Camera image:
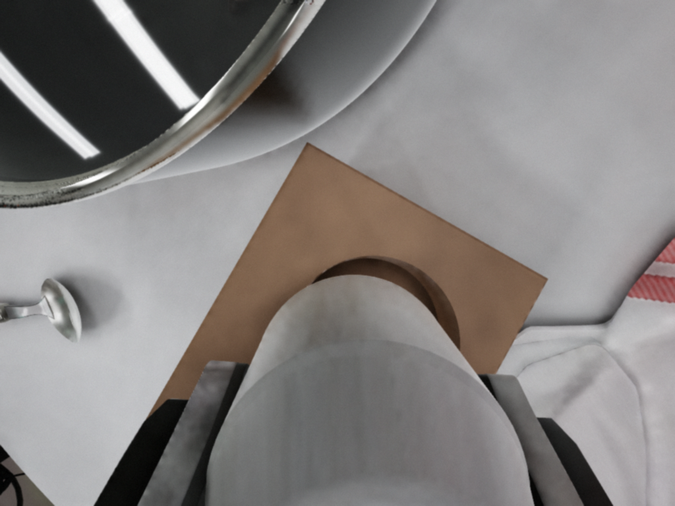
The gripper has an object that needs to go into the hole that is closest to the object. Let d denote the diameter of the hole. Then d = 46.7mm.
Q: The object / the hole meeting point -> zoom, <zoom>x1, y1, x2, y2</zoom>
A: <zoom>110, 106, 510, 506</zoom>
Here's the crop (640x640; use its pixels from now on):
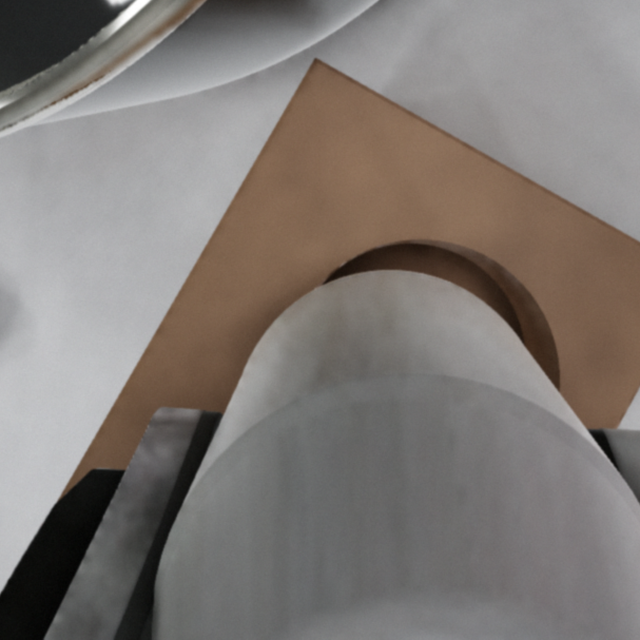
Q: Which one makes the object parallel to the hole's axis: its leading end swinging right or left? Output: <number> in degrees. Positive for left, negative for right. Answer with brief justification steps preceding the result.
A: Leading end at [389, 421]
50 mm back along its center line: [411, 630]
If it were straight, that would be at [417, 570]
The difference has a component of 5.9 px left
At about 13.32 px/mm, that's 5.9 / 13.32 = 0.4 mm
Its tail end leans asin(0.4 / 50) = 0° that way
So: 0
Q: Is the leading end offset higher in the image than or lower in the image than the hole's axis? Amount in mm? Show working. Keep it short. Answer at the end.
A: Leading end at [389, 421], hole at [420, 378]
Gap along the axis ≈ 15.6 mm
Pushed straight in, it lands at [385, 400]
Its miss has a component of 22.2 px down in the image
Scale that way ≈ 6.02 px/mm
Offset = 22.2 / 6.02 = 3.7 mm
So: lower, 3.7 mm
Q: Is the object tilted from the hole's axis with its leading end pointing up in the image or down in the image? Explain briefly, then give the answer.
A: Leading end at [389, 421]
50 mm back along its center line: [411, 630]
If it were straight, that would be at [417, 570]
The difference has a component of 61.5 px down in the image
At about 13.58 px/mm, that's 61.5 / 13.58 = 4.5 mm
Its tail end leans asin(4.5 / 50) = 5° that way, so its leading end points up in the image
So: up
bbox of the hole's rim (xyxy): [281, 239, 560, 519]
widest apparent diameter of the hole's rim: 281 px
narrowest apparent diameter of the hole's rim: 276 px
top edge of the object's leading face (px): [389, 269]
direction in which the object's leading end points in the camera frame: [0.00, -0.05, 1.00]
